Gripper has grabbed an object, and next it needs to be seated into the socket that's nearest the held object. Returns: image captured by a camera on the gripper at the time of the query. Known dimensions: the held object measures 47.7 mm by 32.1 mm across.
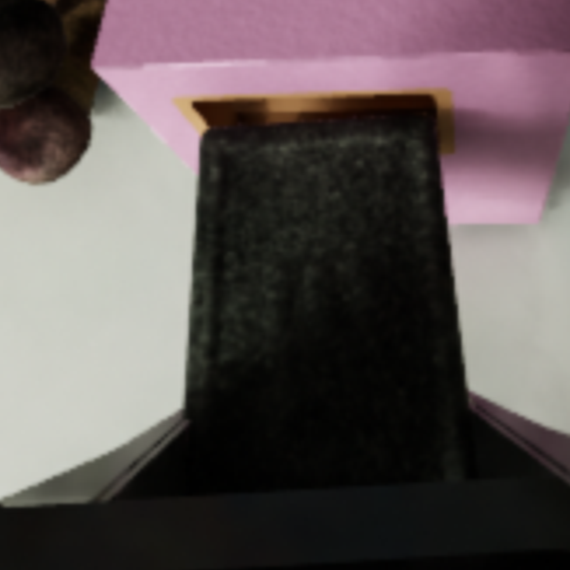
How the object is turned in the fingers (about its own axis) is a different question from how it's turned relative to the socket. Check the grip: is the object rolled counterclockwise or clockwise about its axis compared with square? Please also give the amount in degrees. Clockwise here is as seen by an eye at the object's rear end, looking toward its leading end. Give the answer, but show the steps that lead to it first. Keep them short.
Across its leading end, its midline runs from [215, 149] to [430, 135]
Square in the fingers, that would run from [213, 146] to [429, 137]
So it's rolled about 4° counterclockwise
=> Counterclockwise, 4°
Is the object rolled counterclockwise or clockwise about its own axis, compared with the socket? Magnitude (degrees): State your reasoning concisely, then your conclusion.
Across its leading end, its midline runs from [215, 149] to [430, 135]
Matched to the socket, that would run from [217, 152] to [430, 132]
So it's rolled about 5° clockwise
=> Clockwise, 5°
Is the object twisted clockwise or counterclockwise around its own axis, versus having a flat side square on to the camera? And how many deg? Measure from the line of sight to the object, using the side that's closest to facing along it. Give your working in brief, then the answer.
Across its leading end, its midline runs from [215, 149] to [430, 135]
Square to the camera, that would run from [213, 146] to [429, 137]
So it's rolled about 4° counterclockwise
=> Counterclockwise, 4°
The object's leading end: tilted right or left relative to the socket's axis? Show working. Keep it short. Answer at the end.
Leading end at [322, 142]
50 mm back along its center line: [331, 416]
If it were straight, that would be at [310, 416]
The difference has a component of 20.7 px right
At about 5.56 px/mm, that's 20.7 / 5.56 = 3.7 mm
Its rear end leans asin(3.7 / 50) = 4° that way, so its leading end points left
=> Left
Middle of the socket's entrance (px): [322, 128]
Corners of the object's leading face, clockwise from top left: [199, 124], [433, 109], [427, 157], [228, 170]
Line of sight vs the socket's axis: 70°
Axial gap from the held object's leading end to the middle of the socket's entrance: 3.3 mm
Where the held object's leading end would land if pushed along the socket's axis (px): [323, 127]
